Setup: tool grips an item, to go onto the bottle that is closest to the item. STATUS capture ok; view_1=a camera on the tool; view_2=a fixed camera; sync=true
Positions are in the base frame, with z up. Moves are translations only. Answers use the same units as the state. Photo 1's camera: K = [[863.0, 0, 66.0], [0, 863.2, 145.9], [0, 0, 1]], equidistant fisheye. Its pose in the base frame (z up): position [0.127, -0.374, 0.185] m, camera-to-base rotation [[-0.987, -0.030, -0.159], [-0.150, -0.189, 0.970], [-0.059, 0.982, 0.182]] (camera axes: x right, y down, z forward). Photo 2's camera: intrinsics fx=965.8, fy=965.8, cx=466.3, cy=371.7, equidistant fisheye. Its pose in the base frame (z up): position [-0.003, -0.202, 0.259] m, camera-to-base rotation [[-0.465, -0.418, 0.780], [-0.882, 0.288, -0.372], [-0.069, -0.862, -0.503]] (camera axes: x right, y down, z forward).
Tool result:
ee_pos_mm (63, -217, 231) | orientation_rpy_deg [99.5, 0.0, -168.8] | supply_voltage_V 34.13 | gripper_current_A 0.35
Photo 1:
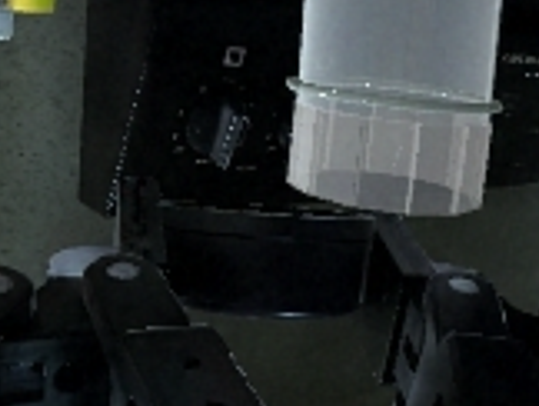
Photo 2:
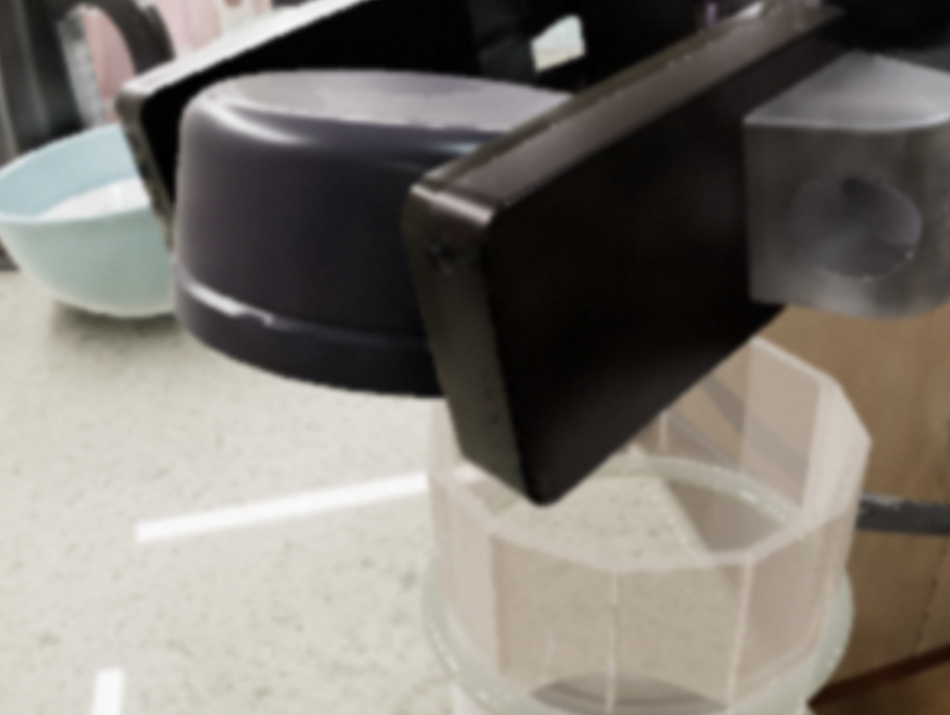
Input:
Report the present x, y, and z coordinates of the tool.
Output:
(63, -217, 231)
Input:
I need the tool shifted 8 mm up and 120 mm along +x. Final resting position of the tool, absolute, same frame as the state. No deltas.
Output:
(183, -217, 239)
